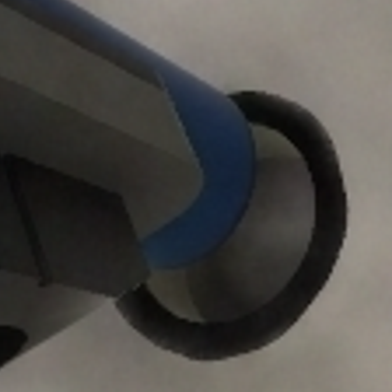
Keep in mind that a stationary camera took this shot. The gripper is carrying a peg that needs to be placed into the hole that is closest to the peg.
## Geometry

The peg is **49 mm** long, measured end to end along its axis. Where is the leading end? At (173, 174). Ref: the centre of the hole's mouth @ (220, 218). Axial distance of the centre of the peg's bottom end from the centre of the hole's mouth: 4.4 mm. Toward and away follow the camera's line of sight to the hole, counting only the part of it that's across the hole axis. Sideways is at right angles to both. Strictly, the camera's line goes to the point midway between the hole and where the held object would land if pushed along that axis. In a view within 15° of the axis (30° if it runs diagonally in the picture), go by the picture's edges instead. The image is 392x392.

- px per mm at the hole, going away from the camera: 10.2
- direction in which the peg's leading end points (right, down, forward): [0.51, 0.34, 0.79]
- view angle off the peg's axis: 33°
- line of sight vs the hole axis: 34°
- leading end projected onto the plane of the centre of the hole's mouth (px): (199, 191)
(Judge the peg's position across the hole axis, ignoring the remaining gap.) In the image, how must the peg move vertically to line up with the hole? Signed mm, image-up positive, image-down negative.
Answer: -1.0 mm
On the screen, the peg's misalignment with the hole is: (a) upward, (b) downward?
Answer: (a) upward
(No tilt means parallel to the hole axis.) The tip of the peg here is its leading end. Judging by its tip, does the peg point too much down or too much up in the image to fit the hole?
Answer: up
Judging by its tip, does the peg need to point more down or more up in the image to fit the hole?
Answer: down
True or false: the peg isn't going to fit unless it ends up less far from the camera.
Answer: True
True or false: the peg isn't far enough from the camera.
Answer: False
